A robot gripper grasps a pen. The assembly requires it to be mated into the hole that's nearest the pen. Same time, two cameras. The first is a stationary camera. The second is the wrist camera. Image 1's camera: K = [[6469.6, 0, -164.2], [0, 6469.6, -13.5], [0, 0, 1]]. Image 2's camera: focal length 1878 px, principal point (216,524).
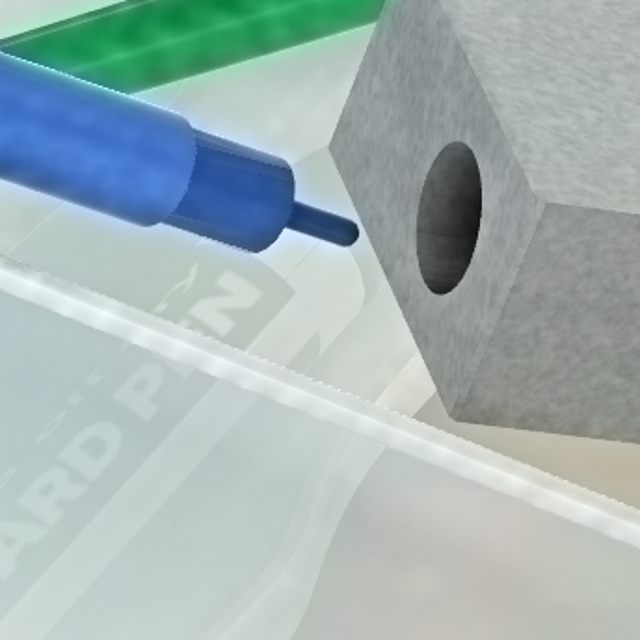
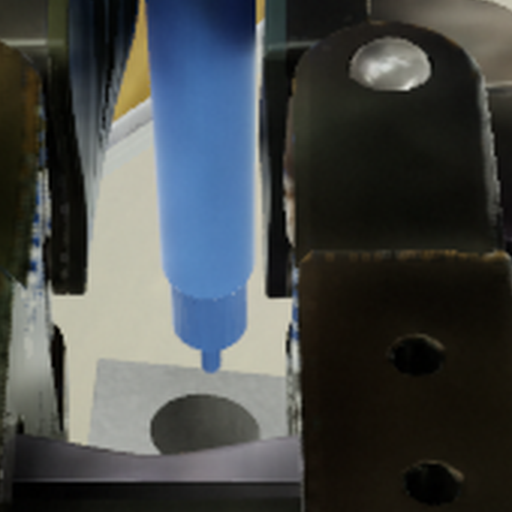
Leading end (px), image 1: (356,236)
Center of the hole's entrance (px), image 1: (448,217)
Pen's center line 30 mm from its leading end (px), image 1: (59,135)
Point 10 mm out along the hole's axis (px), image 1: (335,202)
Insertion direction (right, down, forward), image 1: [0.94, 0.13, 0.32]
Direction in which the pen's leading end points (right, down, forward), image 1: [0.82, 0.28, 0.51]
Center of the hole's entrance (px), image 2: (205,432)
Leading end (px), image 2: (211,368)
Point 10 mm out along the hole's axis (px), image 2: (214,367)
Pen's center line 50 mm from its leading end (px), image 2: (202,57)
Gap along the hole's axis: 7 mm
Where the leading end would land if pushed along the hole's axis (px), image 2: (205,415)
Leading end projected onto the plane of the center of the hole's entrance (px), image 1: (437,247)

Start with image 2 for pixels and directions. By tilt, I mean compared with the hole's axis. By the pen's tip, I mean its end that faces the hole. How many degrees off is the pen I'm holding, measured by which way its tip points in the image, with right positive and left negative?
5°

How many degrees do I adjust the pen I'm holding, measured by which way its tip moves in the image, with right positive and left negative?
-5°

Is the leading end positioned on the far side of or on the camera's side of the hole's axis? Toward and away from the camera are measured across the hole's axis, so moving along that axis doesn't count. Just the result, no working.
Far side

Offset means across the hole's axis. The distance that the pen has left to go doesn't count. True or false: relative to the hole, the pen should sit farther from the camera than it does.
False

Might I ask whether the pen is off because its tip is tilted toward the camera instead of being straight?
No

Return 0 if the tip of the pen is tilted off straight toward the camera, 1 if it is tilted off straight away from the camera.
1

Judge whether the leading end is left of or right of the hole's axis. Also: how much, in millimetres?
0 mm
